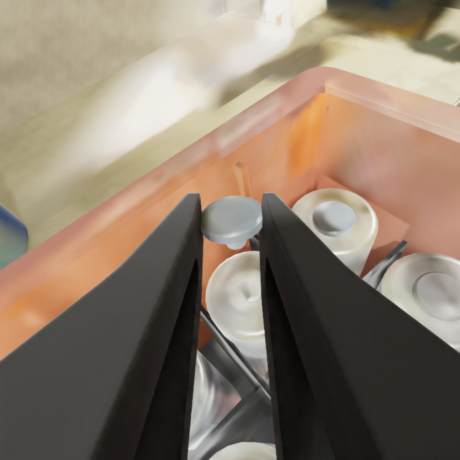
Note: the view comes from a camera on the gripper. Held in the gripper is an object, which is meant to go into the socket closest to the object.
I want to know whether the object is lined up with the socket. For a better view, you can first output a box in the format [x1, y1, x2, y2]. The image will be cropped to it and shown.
[200, 200, 340, 340]
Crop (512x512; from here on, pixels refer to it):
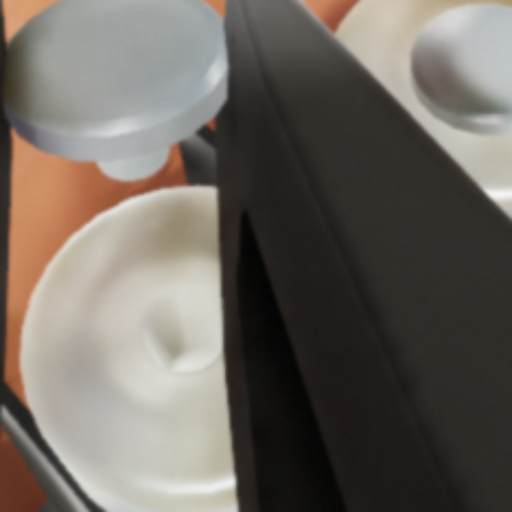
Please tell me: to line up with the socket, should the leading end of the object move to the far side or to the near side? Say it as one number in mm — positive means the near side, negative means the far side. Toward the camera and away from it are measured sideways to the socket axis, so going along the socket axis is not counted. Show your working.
Lower end at (133, 154), socket at (184, 329)
Gap along the axis ≈ 34.0 mm
Pushed straight in, it lands at (185, 346)
Its miss has a component of 17.0 px to the near side
Scale that way ≈ 9.74 px/mm
Offset = 17.0 / 9.74 = 1.7 mm
So: -1.7
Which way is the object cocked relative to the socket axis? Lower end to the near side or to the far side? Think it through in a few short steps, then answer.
If it were straight, the object would be seen about 34° from end-on
It's seen about 47° from end-on
Its tail end leans 47 - 34 = 13° to the far side, so its lower end points to the near side
So: Near side
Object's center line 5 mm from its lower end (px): (122, 102)
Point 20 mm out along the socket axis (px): (157, 228)
